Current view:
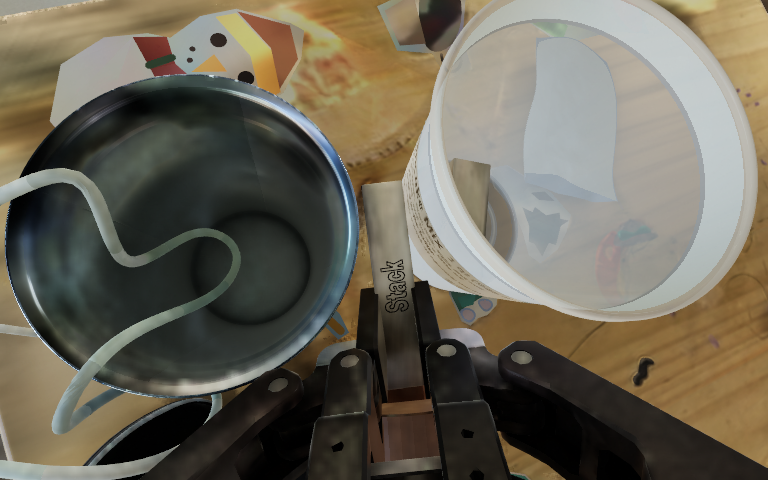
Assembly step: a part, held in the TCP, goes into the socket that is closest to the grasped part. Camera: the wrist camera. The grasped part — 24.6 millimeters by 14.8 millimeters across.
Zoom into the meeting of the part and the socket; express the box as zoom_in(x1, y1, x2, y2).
zoom_in(240, 140, 570, 470)
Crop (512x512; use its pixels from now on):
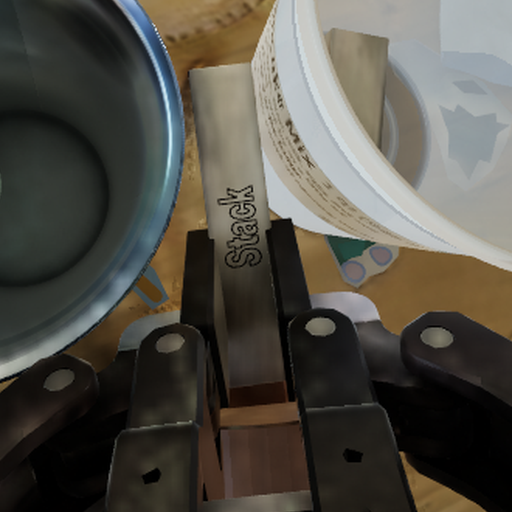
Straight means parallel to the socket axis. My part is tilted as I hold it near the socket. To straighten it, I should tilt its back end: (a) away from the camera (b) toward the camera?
a
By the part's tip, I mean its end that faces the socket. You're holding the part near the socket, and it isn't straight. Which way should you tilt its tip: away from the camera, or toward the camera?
toward
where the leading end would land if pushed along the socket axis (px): (256,391)
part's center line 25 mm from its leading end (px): (242,269)
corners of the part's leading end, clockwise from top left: (223,353), (277,345), (290,380), (228,389)
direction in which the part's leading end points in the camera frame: [0.12, 0.99, 0.03]
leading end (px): (254,366)
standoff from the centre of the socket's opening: 6.2 mm
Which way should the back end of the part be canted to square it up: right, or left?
It should be canted right.
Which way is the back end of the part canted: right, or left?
It's canted left.
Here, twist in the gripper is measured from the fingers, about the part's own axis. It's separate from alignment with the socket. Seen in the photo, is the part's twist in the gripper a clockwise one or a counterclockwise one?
It's a counterclockwise twist.
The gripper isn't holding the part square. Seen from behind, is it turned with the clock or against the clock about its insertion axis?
It's turned against the clock.
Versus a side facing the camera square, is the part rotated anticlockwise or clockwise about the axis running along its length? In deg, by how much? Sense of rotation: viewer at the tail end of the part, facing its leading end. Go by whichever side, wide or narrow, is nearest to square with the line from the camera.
anticlockwise, 3°
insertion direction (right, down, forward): [0.08, 0.99, -0.15]
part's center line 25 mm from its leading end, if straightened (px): (246,266)
